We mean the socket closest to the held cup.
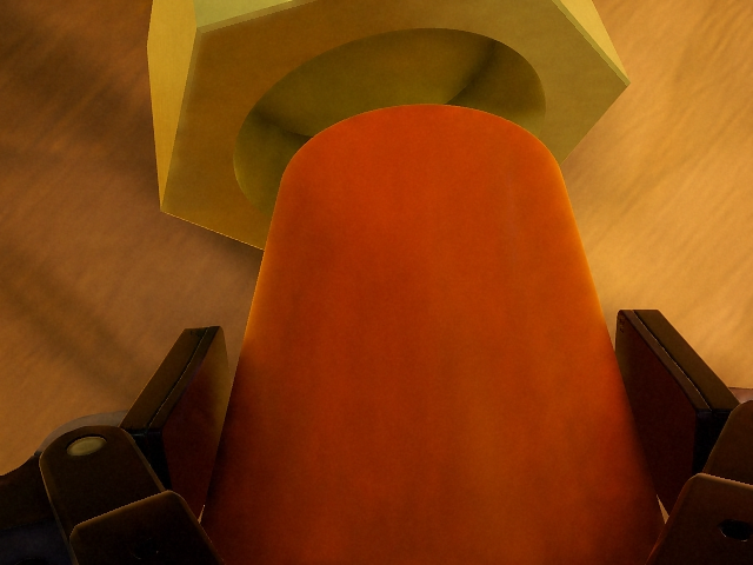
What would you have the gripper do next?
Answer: Tilt the held cup's tail end 11.9° right, pivoting on its leading end. Move the held cup 3.7 mm left and 4.4 mm to the far side. Then push it straight in.
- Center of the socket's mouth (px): (392, 150)
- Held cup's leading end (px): (419, 184)
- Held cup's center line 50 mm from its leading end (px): (425, 421)
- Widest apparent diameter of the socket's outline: 319 px
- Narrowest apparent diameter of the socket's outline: 196 px
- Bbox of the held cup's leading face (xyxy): [288, 97, 553, 247]
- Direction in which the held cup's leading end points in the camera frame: [0.00, -0.90, 0.44]
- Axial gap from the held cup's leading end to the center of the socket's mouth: 13.5 mm
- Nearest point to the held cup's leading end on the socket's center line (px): (405, 200)
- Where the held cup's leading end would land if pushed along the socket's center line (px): (405, 133)
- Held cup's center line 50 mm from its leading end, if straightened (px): (483, 413)
